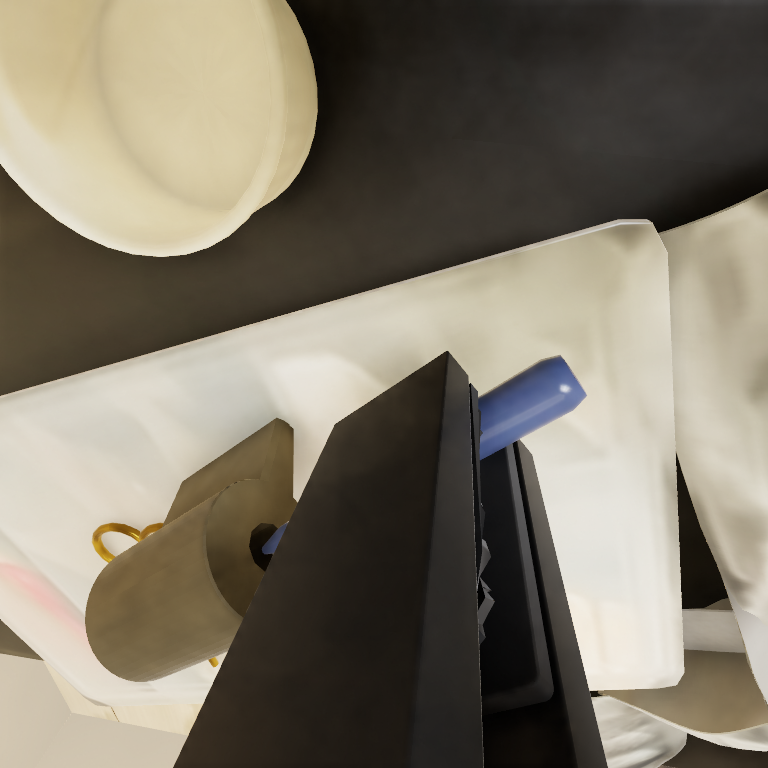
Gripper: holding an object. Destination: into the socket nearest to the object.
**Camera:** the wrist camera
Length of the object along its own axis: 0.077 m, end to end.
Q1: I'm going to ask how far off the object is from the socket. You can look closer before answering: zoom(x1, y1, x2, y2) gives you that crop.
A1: zoom(190, 490, 320, 620)
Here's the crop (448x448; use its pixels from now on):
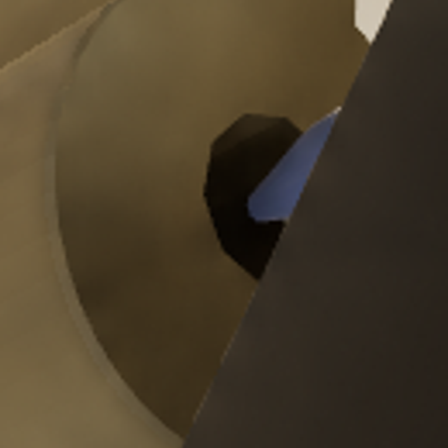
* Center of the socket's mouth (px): (275, 198)
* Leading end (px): (259, 207)
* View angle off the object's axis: 44.3°
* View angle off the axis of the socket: 45.5°
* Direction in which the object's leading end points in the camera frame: [-0.76, 0.52, 0.39]
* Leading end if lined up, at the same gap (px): (294, 188)
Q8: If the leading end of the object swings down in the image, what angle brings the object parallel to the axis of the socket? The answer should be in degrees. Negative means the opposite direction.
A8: -1.7
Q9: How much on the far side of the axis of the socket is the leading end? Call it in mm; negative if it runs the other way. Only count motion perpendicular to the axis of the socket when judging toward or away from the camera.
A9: -3.7
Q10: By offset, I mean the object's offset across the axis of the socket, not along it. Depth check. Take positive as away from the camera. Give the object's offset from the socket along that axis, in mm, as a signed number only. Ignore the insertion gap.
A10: -3.7
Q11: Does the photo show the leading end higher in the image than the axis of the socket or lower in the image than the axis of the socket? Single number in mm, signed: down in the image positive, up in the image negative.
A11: 0.0
